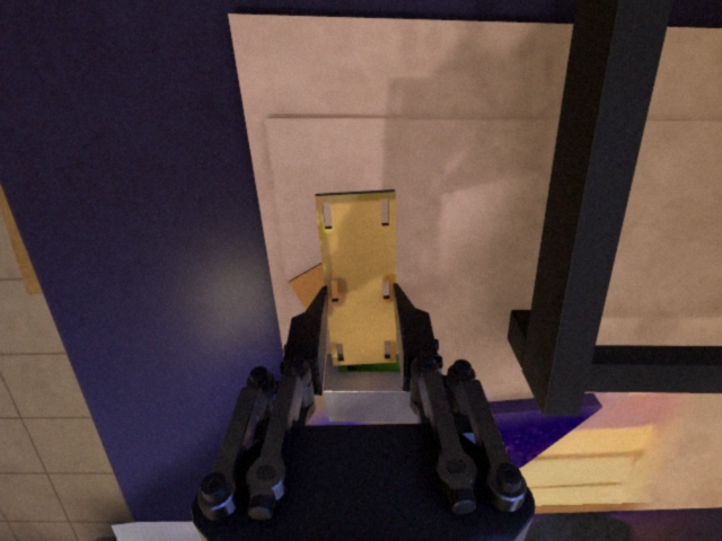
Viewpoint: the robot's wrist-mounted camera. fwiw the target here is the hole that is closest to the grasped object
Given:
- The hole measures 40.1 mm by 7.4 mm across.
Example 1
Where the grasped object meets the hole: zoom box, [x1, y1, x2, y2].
[230, 170, 510, 450]
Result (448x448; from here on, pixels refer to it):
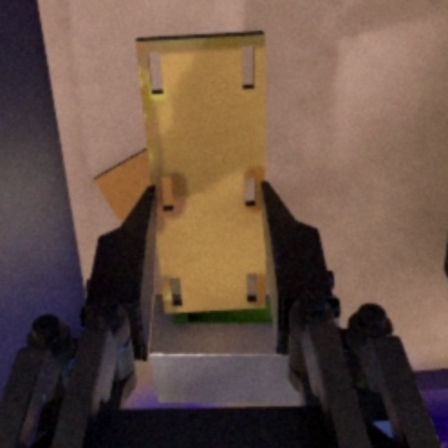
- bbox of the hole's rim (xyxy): [185, 303, 298, 322]
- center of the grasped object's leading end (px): (214, 307)

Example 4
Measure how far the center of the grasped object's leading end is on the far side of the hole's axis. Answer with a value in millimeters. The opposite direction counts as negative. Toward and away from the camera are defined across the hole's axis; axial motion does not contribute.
0

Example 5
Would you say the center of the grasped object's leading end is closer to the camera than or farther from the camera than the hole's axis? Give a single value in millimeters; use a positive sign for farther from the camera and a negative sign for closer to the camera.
0

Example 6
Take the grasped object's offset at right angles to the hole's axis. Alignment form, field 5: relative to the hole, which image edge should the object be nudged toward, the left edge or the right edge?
Right edge
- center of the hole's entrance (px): (241, 313)
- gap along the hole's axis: 3 mm

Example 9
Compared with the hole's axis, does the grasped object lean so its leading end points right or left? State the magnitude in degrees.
1° right
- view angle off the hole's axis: 31°

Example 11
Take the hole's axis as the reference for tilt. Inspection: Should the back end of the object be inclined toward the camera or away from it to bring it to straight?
The back end should be inclined 15° toward the camera.
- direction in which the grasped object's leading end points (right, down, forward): [0.04, 0.84, 0.54]
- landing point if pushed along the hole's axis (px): (215, 312)
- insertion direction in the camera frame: [0.03, 0.68, 0.73]
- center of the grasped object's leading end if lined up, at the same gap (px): (241, 308)

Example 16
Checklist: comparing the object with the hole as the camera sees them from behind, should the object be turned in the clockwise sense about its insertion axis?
Yes

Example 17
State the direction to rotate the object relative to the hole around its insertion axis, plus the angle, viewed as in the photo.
clockwise, 4°
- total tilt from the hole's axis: 15°
